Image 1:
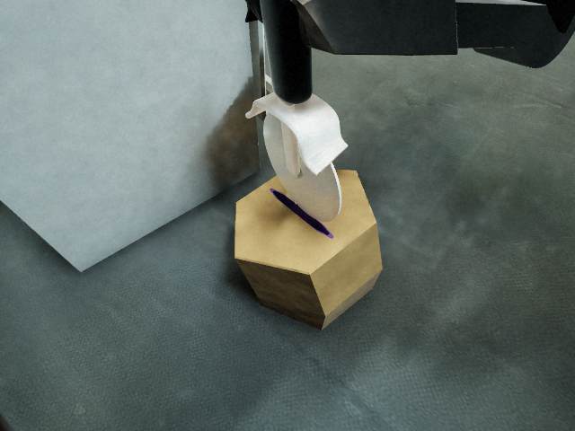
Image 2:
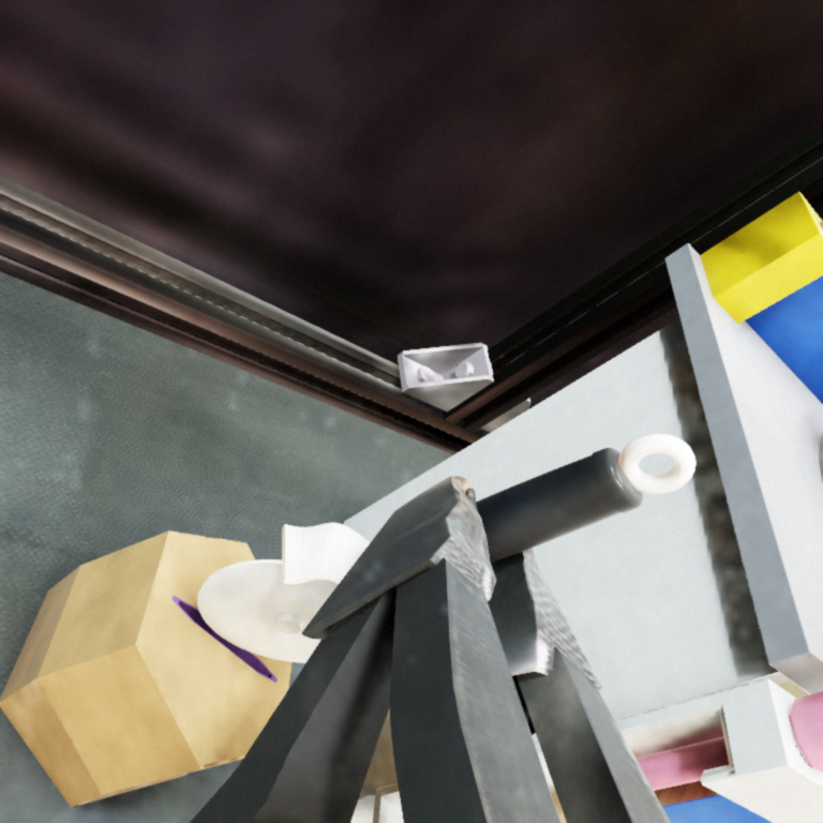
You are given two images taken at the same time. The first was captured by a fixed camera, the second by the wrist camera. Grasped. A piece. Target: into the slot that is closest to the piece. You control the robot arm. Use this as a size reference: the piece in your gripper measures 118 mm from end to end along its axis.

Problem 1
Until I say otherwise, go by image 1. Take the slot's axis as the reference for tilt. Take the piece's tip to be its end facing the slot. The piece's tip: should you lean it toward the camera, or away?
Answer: toward

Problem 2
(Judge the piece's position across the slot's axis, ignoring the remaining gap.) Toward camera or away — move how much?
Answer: 1.4 mm away from the camera.

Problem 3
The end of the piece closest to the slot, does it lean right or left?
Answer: It leans left.

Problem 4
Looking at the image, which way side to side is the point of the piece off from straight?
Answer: Left
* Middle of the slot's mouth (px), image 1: (298, 210)
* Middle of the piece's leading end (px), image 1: (302, 208)
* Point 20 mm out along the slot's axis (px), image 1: (285, 171)
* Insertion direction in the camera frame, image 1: [0.26, 0.68, 0.68]
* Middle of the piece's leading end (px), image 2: (227, 639)
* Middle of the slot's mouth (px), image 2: (227, 641)
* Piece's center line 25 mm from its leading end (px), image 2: (302, 610)
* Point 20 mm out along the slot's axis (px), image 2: (296, 619)
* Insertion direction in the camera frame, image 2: [-0.88, 0.35, 0.32]
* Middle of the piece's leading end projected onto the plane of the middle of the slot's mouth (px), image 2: (222, 641)
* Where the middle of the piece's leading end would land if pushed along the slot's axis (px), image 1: (303, 211)
